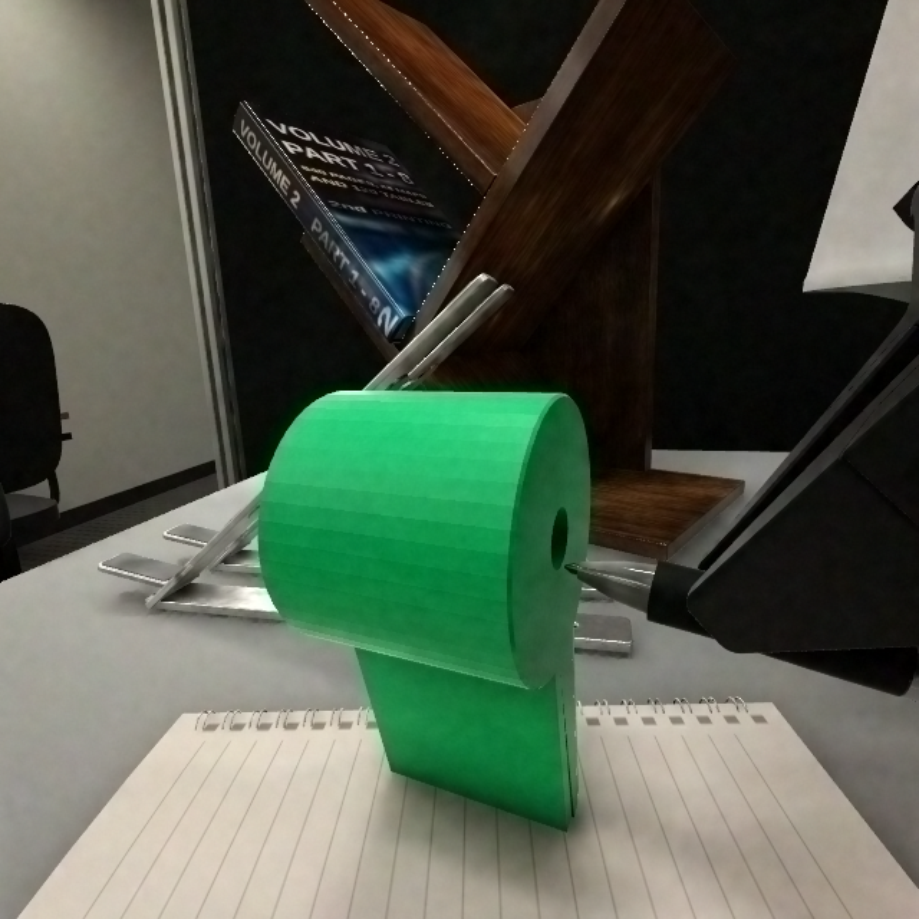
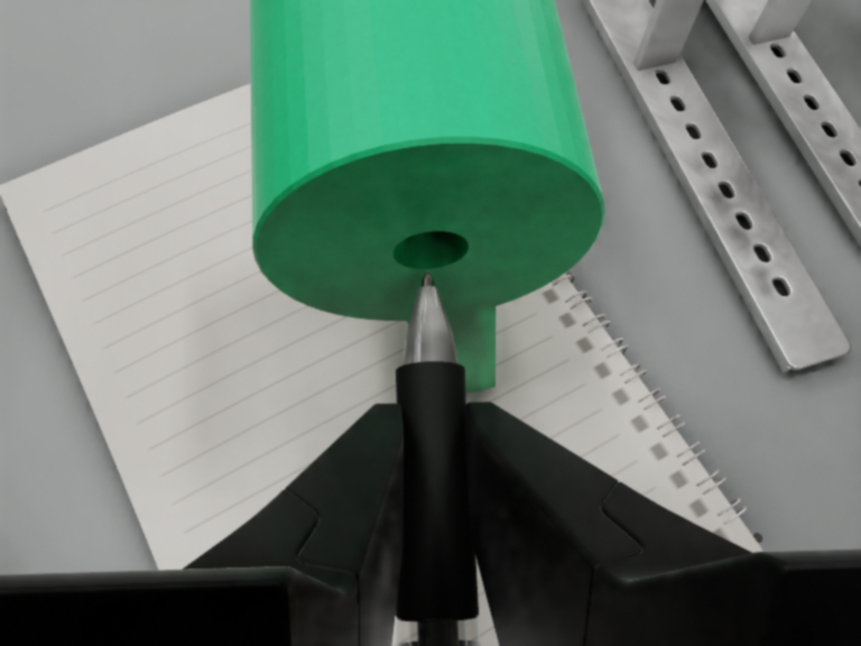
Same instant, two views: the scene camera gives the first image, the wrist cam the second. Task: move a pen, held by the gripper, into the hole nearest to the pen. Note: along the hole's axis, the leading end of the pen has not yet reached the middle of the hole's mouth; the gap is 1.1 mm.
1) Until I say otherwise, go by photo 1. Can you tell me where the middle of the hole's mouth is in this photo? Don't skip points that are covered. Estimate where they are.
(559, 538)
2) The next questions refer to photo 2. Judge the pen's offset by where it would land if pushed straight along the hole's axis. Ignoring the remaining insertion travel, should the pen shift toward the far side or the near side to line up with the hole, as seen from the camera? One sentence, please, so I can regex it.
It should shift toward the near side.
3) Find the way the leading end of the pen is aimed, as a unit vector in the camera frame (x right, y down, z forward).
[-0.03, -0.95, 0.31]
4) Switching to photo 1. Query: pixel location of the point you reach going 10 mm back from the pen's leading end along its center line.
(616, 580)
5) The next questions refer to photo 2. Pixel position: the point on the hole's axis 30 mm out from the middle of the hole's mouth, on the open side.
(453, 432)
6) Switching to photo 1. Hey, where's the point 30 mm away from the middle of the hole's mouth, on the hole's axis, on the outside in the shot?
(732, 559)
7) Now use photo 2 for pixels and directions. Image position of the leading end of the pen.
(427, 272)
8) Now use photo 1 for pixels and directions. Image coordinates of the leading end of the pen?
(564, 566)
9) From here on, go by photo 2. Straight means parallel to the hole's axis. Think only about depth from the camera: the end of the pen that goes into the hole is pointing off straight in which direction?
Toward the camera
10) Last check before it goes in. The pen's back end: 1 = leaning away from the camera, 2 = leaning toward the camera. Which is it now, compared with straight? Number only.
1
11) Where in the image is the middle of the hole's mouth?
(430, 251)
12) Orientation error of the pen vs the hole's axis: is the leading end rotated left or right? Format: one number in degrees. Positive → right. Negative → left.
4.9
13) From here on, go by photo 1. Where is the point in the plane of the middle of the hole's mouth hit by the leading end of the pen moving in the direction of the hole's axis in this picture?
(559, 565)
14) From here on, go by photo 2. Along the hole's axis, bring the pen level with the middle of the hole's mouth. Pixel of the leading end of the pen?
(426, 267)
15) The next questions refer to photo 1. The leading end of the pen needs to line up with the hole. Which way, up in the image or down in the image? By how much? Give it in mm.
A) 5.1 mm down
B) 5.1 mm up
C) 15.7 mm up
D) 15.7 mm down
B
